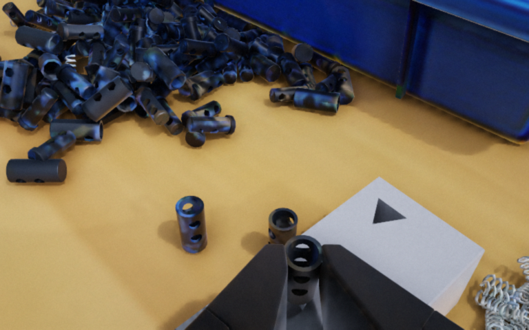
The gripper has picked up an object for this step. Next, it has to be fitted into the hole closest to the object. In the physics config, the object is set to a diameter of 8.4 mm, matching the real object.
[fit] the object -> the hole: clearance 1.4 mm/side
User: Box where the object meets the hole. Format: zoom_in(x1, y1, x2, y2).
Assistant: zoom_in(230, 200, 360, 330)
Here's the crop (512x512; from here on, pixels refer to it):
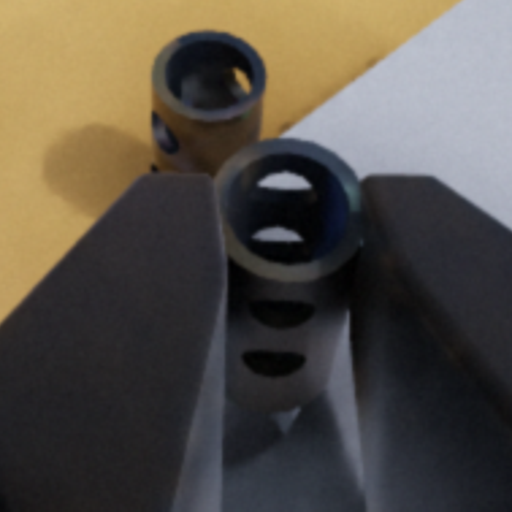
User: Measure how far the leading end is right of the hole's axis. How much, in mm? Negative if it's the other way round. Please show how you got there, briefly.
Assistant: Leading end at (267, 348), hole at (209, 378)
Gap along the axis ≈ 1.1 mm
Pushed straight in, it lands at (266, 357)
Its miss has a component of 55.3 px right
Scale that way ≈ 16.69 px/mm
Offset = 55.3 / 16.69 = 3.3 mm
So: 3.3
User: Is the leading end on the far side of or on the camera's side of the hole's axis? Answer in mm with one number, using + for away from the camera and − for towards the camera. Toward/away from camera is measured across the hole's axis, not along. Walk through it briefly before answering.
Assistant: Leading end at (267, 348), hole at (209, 378)
Gap along the axis ≈ 1.1 mm
Pushed straight in, it lands at (266, 357)
Its miss has a component of 25.7 px away from the camera
Scale that way ≈ 14.76 px/mm
Offset = 25.7 / 14.76 = 1.7 mm
So: 1.7
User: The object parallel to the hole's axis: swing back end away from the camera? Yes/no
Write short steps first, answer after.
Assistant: Leading end at (267, 348)
10 mm back along its center line: (278, 274)
If it were straight, that would be at (275, 253)
The difference has a component of 19.7 px towards the camera
At about 15.12 px/mm, that's 19.7 / 15.12 = 1.3 mm
Its back end leans asin(1.3 / 10) = 7° that way, so its leading end points away from the camera
So: yes
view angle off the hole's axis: 30°
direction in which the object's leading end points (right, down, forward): [-0.01, 0.61, 0.80]
